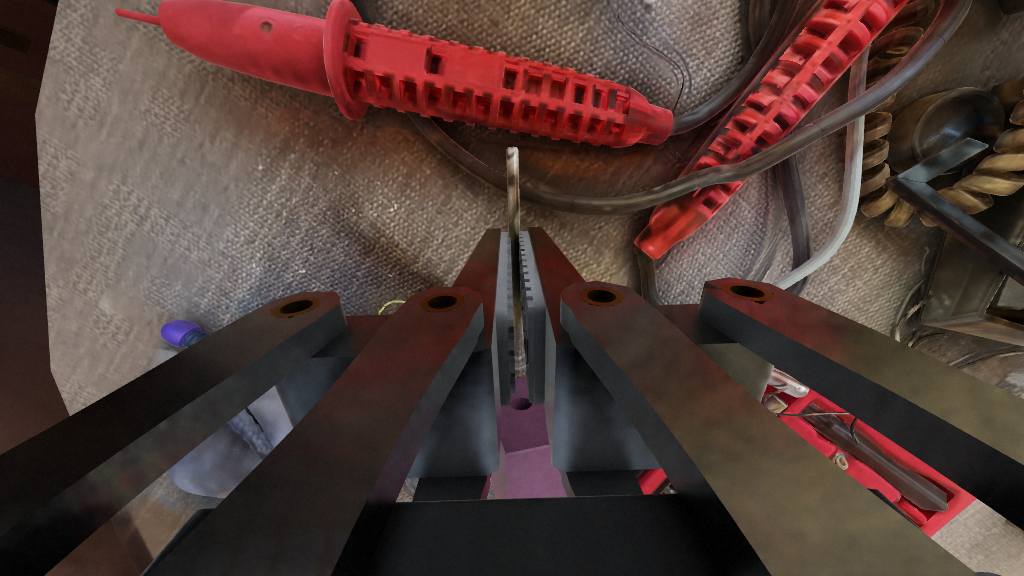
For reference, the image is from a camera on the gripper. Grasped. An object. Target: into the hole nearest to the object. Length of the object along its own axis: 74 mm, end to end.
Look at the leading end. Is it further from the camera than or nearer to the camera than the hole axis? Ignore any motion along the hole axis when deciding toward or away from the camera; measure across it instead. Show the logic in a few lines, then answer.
Leading end at (518, 367), hole at (521, 403)
Gap along the axis ≈ 20.4 mm
Pushed straight in, it lands at (519, 416)
Its miss has a component of 12.8 px nearer to the camera
Scale that way ≈ 1.56 px/mm
Offset = 12.8 / 1.56 = 8.2 mm
Final answer: Nearer
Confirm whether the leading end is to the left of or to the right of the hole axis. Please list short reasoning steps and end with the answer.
Leading end at (518, 367), hole at (521, 403)
Gap along the axis ≈ 20.4 mm
Pushed straight in, it lands at (519, 416)
Its miss has a component of 1.6 px to the left
Scale that way ≈ 2.57 px/mm
Offset = 1.6 / 2.57 = 0.6 mm
Final answer: Left
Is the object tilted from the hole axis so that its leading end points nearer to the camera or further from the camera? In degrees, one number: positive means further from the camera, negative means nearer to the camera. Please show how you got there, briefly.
If it were straight, the object would be seen about 63° from end-on
It's seen about 61° from end-on
Its tail end leans 63 - 61 = 2° nearer to the camera, so its leading end points further from the camera
Final answer: 2
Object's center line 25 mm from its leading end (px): (516, 301)
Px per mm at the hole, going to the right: 2.5
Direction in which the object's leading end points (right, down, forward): [0.03, 0.96, 0.26]
